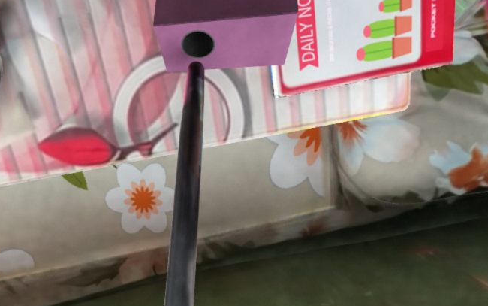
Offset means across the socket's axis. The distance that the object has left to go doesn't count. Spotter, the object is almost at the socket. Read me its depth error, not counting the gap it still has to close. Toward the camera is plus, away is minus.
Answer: -3.0 mm
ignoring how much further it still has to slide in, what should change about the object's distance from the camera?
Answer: make it closer
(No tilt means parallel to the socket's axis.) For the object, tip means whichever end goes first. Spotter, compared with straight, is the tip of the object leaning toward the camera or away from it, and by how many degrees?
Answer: Away from the camera, 3.0°
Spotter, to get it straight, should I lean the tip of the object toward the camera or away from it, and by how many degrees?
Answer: Toward the camera, 3.0°
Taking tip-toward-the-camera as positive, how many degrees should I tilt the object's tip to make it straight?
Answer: 3.0 degrees
